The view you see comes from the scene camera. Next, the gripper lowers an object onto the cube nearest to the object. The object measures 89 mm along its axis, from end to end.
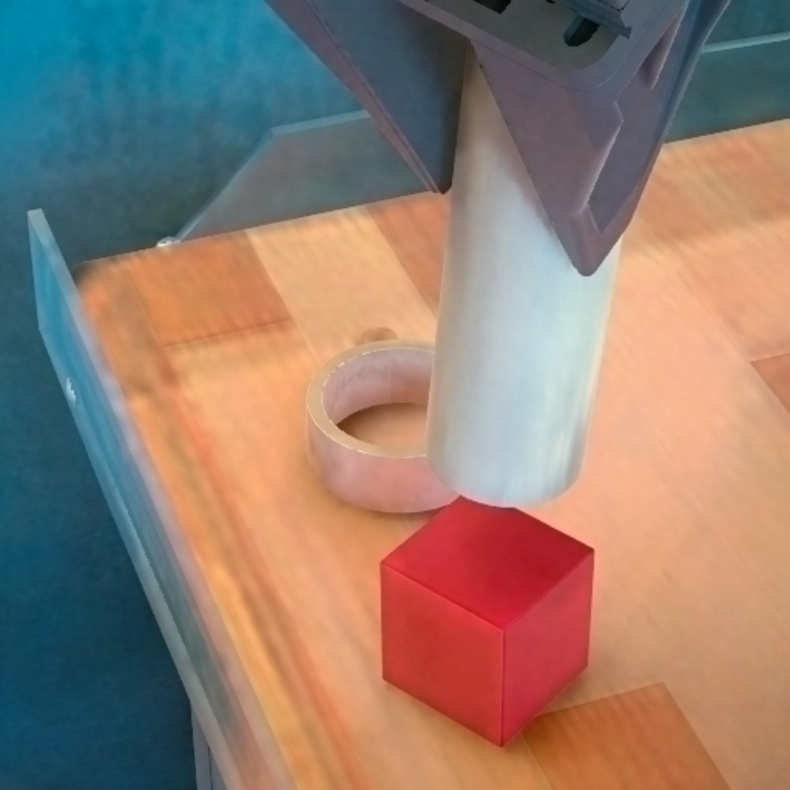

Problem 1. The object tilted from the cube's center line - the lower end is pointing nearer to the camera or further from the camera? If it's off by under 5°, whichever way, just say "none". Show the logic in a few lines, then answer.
Lower end at [503, 453]
50 mm back along its center line: [534, 233]
If it were straight, that would be at [511, 223]
The difference has a component of 8.3 px nearer to the camera
At about 3.44 px/mm, that's 8.3 / 3.44 = 2.4 mm
Its rear end leans asin(2.4 / 50) = 3° that way, so its lower end points further from the camera
So: none
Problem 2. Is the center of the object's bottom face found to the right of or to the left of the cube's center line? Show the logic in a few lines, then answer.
Lower end at [503, 453], cube at [487, 554]
Gap along the axis ≈ 19.2 mm
Pushed straight on, it lands at [500, 533]
Its miss has a component of 12.4 px to the right
Scale that way ≈ 5.46 px/mm
Offset = 12.4 / 5.46 = 2.3 mm
So: right
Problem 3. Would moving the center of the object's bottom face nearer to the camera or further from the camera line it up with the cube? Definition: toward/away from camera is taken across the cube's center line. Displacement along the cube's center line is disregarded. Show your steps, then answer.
Lower end at [503, 453], cube at [487, 554]
Gap along the axis ≈ 19.2 mm
Pushed straight on, it lands at [500, 533]
Its miss has a component of 20.9 px further from the camera
Scale that way ≈ 3.67 px/mm
Offset = 20.9 / 3.67 = 5.7 mm
So: nearer
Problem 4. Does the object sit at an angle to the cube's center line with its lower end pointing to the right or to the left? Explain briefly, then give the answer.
Lower end at [503, 453]
50 mm back along its center line: [534, 233]
If it were straight, that would be at [511, 223]
The difference has a component of 22.5 px to the right
At about 6.03 px/mm, that's 22.5 / 6.03 = 3.7 mm
Its rear end leans asin(3.7 / 50) = 4° that way, so its lower end points to the left
So: left
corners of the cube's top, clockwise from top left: [377, 560], [472, 482], [597, 547], [504, 631]
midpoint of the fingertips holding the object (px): [524, 200]
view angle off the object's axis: 47°
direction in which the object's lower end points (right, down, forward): [-0.07, 0.75, 0.66]
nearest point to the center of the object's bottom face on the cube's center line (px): [490, 474]
